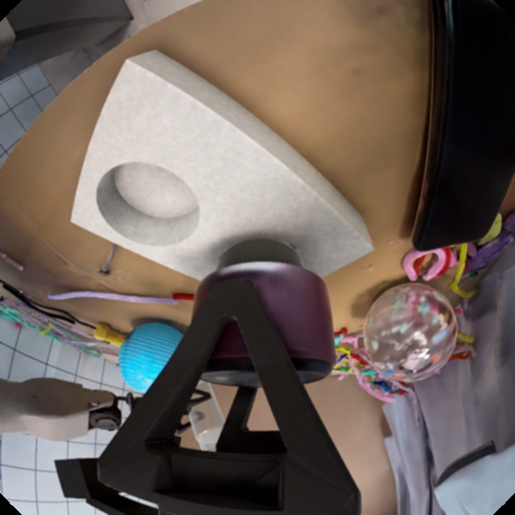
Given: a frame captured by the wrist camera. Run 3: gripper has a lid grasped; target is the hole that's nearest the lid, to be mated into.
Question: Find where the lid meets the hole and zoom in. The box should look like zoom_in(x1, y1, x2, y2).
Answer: zoom_in(140, 120, 340, 320)
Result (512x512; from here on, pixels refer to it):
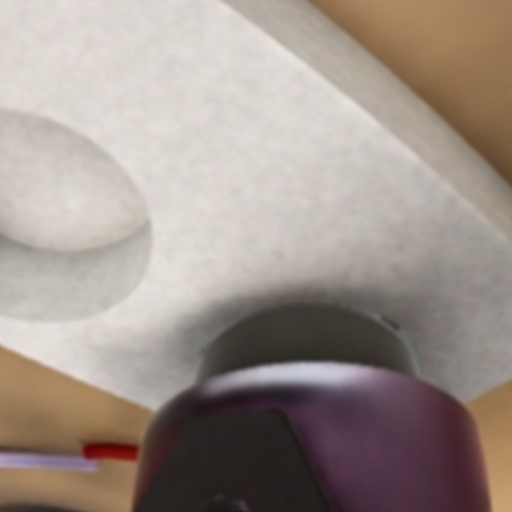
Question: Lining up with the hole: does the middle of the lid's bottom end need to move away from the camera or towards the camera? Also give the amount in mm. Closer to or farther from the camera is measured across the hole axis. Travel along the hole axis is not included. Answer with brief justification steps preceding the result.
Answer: Leading end at (306, 366), hole at (309, 380)
Gap along the axis ≈ 3.1 mm
Pushed straight in, it lands at (306, 354)
Its miss has a component of 25.3 px towards the camera
Scale that way ≈ 2.48 px/mm
Offset = 25.3 / 2.48 = 10.2 mm
Answer: Away, 10.2 mm
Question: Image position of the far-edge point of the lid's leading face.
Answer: (307, 418)
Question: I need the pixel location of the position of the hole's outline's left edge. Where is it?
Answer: (195, 382)
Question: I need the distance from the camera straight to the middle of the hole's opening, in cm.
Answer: 14.7 cm
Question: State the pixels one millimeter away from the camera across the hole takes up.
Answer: 2.3
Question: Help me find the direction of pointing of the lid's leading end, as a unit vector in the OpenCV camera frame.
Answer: [0.00, -0.80, 0.59]
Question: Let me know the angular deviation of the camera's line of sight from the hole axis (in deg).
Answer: 56°
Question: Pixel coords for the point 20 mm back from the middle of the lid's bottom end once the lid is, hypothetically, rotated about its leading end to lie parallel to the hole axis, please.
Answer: (308, 445)
